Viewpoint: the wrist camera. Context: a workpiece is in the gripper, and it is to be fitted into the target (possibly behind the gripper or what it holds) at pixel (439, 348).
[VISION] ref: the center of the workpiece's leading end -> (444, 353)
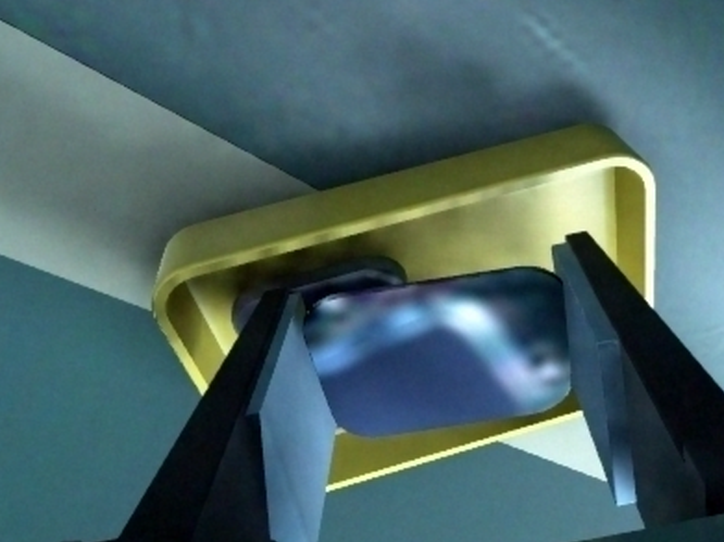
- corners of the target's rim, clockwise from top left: (149, 287), (645, 155), (645, 391), (276, 501)
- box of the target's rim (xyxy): [149, 155, 645, 501]
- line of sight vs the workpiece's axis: 46 degrees
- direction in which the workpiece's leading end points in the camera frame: [-0.11, -0.62, 0.77]
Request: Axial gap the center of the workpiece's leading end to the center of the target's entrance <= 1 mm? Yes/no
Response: no
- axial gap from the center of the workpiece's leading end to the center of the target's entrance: 11 mm
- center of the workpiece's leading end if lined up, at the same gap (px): (450, 385)
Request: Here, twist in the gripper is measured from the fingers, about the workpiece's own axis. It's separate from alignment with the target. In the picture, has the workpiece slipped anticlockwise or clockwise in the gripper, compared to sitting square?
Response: clockwise
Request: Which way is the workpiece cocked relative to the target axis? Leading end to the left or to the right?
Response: right
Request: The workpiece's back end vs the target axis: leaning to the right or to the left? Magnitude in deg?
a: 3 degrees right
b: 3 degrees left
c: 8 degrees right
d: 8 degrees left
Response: d
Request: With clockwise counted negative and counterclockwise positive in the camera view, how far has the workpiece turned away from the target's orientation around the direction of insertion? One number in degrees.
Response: -2°
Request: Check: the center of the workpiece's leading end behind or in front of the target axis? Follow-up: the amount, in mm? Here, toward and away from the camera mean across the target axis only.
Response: in front, 9 mm
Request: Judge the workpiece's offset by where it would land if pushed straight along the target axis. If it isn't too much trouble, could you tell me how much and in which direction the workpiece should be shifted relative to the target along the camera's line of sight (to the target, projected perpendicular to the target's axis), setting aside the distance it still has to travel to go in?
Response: 9 mm away from the camera
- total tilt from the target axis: 8 degrees
